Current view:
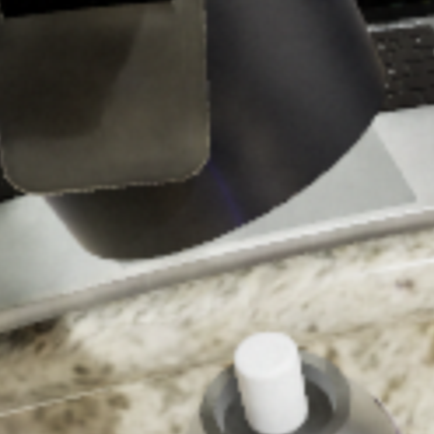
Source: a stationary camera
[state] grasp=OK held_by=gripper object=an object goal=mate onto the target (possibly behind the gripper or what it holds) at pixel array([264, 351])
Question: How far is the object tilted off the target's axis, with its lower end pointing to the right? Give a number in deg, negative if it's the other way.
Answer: 17
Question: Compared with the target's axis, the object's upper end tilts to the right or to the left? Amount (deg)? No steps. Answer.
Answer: left, 17°
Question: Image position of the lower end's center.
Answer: [221, 138]
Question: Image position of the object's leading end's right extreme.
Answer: [382, 64]
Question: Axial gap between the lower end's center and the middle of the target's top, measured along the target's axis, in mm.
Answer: 44.4 mm
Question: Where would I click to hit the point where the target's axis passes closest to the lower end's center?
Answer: [222, 137]
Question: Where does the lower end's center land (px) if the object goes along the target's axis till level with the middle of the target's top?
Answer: [263, 352]
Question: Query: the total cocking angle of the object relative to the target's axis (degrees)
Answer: 17°
